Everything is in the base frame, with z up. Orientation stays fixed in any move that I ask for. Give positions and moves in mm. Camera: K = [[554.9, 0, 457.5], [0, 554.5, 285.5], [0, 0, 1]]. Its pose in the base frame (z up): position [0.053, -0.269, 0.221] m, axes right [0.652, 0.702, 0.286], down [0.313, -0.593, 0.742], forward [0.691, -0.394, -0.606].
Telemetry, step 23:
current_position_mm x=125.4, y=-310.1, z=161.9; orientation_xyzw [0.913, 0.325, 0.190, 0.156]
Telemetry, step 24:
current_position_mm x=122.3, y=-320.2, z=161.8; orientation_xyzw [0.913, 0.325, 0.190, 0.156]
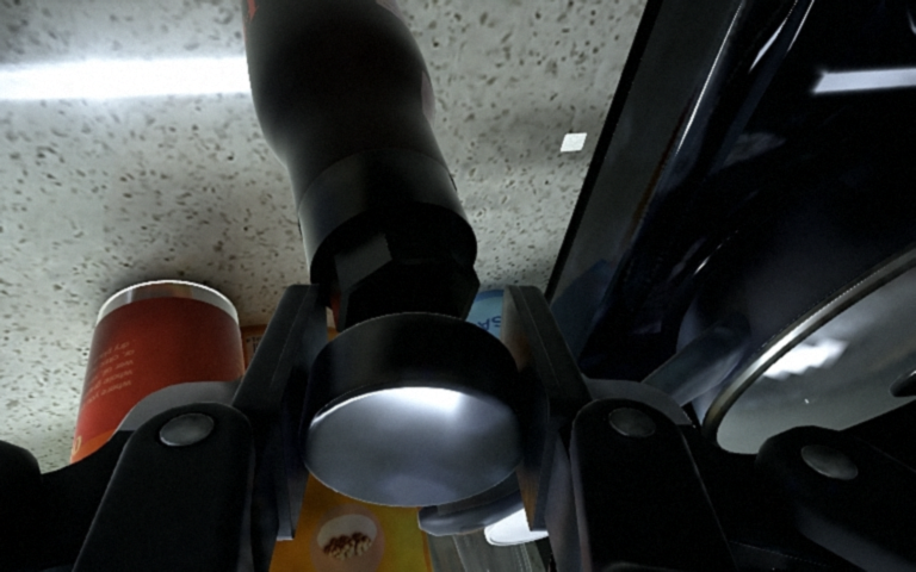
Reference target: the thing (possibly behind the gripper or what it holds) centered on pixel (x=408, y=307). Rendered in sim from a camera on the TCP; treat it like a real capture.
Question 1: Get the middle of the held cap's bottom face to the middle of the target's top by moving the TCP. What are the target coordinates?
x=126.3, y=-320.1, z=144.7
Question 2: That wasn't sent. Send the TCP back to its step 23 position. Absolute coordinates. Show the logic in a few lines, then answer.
Now at x=122.3, y=-320.2, z=161.8
Move by x=3.1, y=10.1, z=0.1
x: 122.3 + 3.1 = 125.4
y: -320.2 + 10.1 = -310.1
z: 161.8 + 0.1 = 161.9
Answer: x=125.4, y=-310.1, z=161.9
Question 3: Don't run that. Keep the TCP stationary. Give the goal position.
x=122.3, y=-320.2, z=161.8
